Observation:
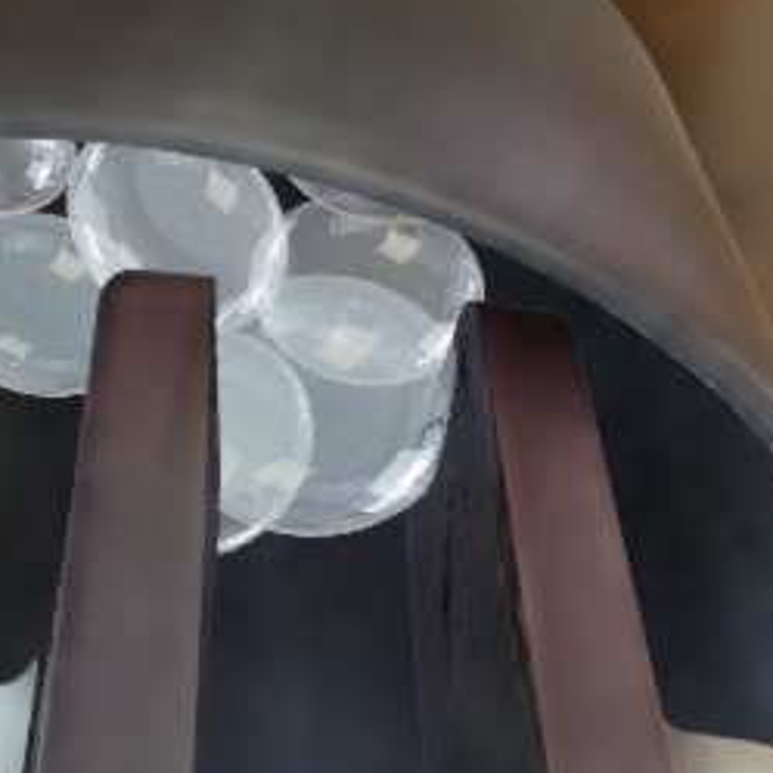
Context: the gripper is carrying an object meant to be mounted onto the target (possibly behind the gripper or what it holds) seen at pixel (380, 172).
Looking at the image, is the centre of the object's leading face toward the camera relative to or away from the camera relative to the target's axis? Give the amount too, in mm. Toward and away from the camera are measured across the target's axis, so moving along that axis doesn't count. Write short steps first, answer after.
Leading end at (313, 366), target at (380, 172)
Gap along the axis ≈ 17.3 mm
Pushed straight on, it lands at (345, 174)
Its miss has a component of 7.9 px away from the camera
Scale that way ≈ 9.76 px/mm
Offset = 7.9 / 9.76 = 0.8 mm
Final answer: Away, 0.8 mm

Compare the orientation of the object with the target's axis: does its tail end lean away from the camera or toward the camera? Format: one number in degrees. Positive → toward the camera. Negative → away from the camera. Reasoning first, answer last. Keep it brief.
If it were straight, the object would be seen about 52° from end-on
It's seen about 44° from end-on
Its tail end leans 52 - 44 = 8° toward the camera, so its leading end points away from the camera
Final answer: 8

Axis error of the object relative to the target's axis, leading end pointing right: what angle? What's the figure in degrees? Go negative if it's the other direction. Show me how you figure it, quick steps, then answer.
Leading end at (313, 366)
10 mm back along its center line: (319, 487)
If it were straight, that would be at (290, 500)
The difference has a component of 26.2 px right
At about 16.7 px/mm, that's 26.2 / 16.7 = 1.6 mm
Its tail end leans asin(1.6 / 10) = 9° that way, so its leading end points left
Final answer: -9
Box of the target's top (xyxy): [302, 114, 458, 227]
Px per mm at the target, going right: 13.8
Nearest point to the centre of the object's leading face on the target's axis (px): (352, 364)
